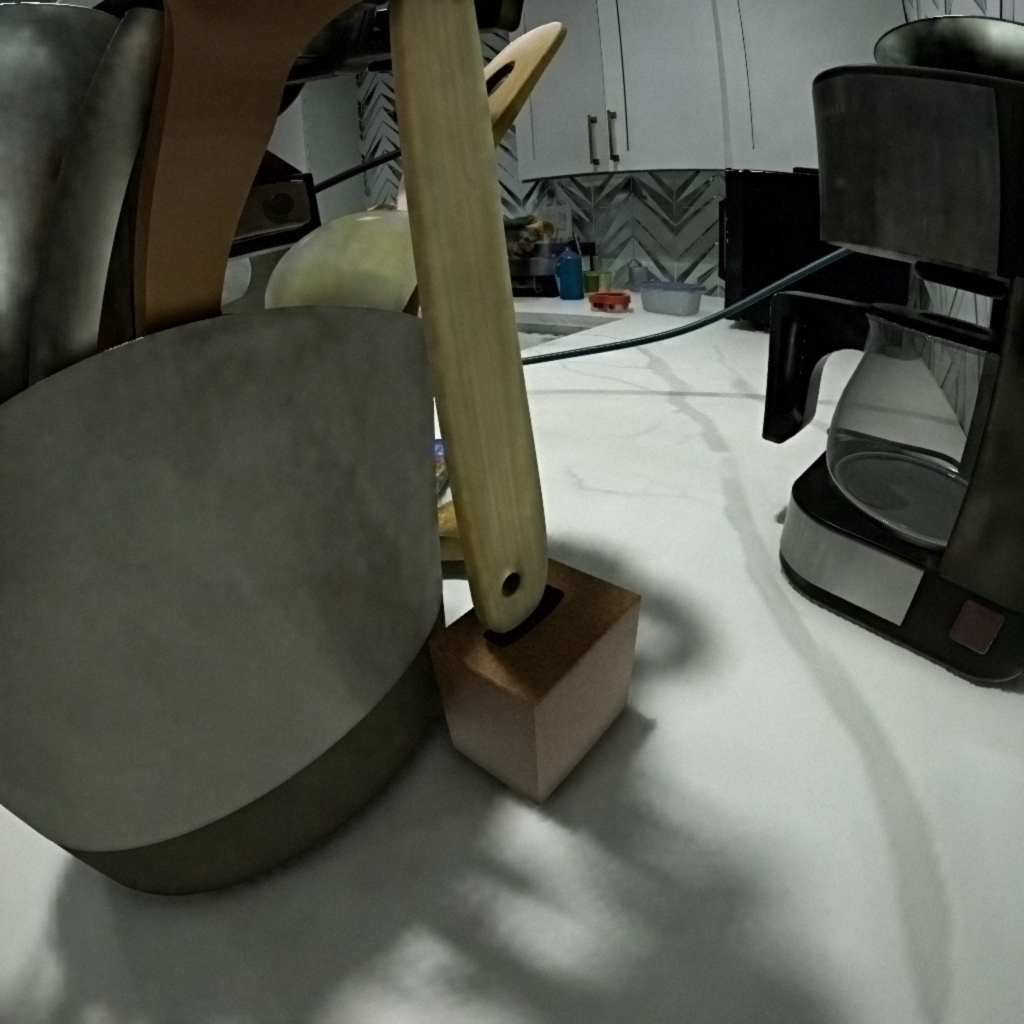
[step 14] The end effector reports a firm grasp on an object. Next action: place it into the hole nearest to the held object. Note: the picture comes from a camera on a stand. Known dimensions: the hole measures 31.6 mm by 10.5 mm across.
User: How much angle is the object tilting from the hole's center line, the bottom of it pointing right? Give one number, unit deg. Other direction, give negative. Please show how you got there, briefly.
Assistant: Bottom at (517, 618)
50 mm back along its center line: (499, 476)
If it were straight, that would be at (506, 471)
The difference has a component of 6.9 px left
At about 3.96 px/mm, that's 6.9 / 3.96 = 1.7 mm
Its top leans asin(1.7 / 50) = 2° that way, so its bottom points right
Answer: 2
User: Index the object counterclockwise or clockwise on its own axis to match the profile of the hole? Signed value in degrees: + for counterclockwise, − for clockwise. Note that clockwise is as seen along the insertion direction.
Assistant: 3
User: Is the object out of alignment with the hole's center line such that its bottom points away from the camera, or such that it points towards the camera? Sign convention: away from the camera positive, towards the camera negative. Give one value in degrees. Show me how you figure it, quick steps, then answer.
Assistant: If it were straight, the object would be seen about 48° from end-on
It's seen about 45° from end-on
Its top leans 48 - 45 = 3° towards the camera, so its bottom points away from the camera
Answer: 3
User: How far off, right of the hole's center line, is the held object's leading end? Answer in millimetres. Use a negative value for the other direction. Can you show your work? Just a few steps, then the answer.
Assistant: Bottom at (517, 618), hole at (527, 614)
Gap along the axis ≈ 0.2 mm
Pushed straight in, it lands at (517, 619)
Its miss has a component of 10.4 px left
Scale that way ≈ 3.23 px/mm
Offset = 10.4 / 3.23 = 3.2 mm
Answer: -3.2
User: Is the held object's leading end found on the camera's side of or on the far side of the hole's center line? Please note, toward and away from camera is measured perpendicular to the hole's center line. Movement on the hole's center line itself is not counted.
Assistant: camera's side
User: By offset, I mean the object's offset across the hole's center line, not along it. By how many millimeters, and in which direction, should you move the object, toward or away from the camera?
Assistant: 1.7 mm away from the camera
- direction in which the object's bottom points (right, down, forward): [0.09, 0.83, 0.54]
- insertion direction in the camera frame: [0.06, 0.87, 0.50]
